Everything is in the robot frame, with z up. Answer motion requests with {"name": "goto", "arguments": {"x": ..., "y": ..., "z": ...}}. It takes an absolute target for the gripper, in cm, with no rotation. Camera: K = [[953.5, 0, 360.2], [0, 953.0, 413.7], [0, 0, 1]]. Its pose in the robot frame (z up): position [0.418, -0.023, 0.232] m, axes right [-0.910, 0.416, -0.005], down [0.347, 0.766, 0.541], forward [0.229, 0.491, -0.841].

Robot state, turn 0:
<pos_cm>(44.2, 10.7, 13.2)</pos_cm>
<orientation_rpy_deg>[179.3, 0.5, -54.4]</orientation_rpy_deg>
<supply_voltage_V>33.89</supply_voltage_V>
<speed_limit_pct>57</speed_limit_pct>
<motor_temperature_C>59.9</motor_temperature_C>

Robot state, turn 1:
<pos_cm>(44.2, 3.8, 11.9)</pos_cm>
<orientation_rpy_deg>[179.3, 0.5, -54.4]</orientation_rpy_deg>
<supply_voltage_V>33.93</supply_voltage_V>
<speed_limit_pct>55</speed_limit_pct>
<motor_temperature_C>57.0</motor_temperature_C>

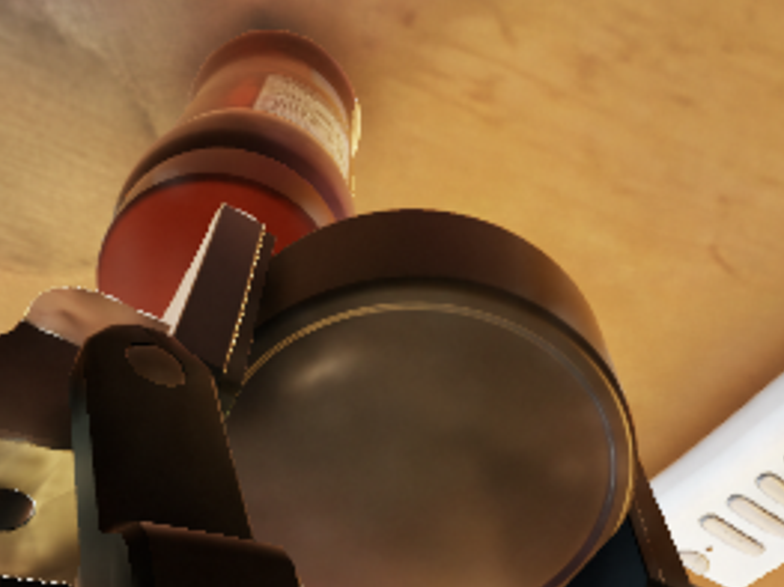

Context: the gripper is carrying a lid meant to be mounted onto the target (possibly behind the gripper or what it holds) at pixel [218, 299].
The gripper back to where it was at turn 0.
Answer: {"name": "goto", "arguments": {"x": 44.2, "y": 10.7, "z": 13.2}}

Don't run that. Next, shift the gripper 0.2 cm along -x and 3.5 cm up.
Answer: {"name": "goto", "arguments": {"x": 44.0, "y": 3.8, "z": 15.4}}

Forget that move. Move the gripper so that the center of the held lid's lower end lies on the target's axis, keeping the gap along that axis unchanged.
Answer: {"name": "goto", "arguments": {"x": 47.1, "y": 3.1, "z": 11.9}}

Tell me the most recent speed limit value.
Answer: 55%
